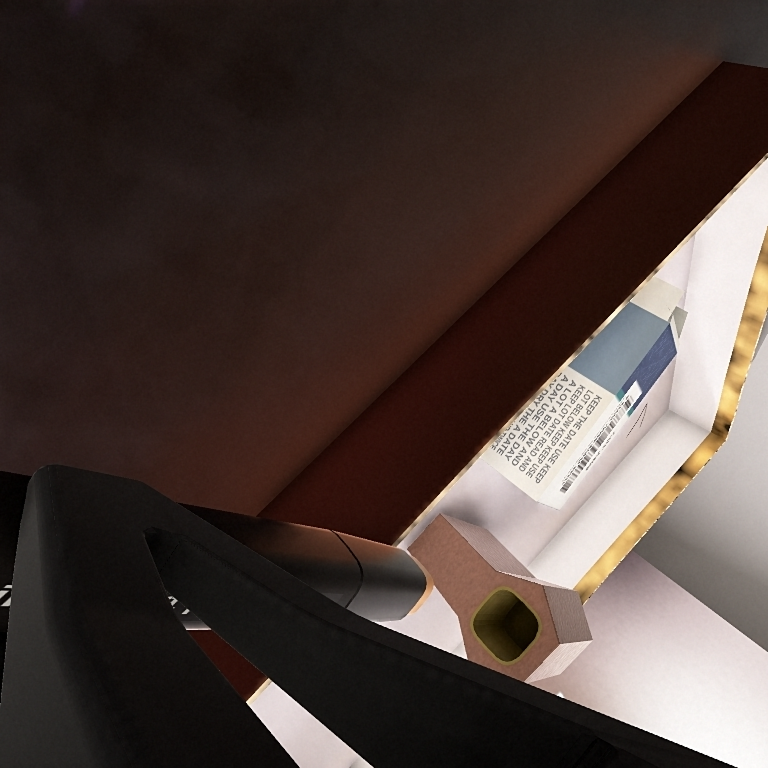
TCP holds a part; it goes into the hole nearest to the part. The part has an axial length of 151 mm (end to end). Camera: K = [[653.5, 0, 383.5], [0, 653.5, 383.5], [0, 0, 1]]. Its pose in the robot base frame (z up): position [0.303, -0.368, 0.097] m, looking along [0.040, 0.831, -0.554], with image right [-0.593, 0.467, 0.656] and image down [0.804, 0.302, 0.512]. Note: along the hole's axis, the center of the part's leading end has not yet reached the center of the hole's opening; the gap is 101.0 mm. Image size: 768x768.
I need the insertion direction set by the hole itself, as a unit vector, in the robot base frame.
[0.00, 1.00, 0.00]
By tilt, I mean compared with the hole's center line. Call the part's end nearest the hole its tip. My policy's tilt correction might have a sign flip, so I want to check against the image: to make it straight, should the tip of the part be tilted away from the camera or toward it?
The tip should be tilted away from the camera.
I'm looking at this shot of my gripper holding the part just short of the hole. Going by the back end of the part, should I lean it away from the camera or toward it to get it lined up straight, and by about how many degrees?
Toward the camera, 5°
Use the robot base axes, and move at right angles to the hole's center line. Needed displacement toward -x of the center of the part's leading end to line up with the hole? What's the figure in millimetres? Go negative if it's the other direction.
-14.5
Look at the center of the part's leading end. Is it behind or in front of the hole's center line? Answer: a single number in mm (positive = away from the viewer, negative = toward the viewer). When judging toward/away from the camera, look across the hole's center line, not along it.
-11.8
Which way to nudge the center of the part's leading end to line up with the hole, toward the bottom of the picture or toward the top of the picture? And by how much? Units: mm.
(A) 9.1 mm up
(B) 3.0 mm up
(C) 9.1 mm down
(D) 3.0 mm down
C
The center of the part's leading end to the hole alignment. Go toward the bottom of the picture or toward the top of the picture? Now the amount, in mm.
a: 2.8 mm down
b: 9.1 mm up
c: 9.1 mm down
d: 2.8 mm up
c
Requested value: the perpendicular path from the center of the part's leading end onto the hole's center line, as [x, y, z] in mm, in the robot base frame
[14.5, 0.0, -3.4]
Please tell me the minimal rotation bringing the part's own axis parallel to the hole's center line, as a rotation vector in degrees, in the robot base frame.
[-4, 0, -4]
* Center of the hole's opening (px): (505, 625)
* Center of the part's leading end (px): (410, 584)
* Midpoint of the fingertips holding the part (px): (65, 536)
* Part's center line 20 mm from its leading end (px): (355, 580)
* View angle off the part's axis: 31°
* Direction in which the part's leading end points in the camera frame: [0.55, 0.29, 0.79]
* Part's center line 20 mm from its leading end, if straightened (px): (364, 579)
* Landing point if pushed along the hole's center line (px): (538, 598)
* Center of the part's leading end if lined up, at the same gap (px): (359, 627)
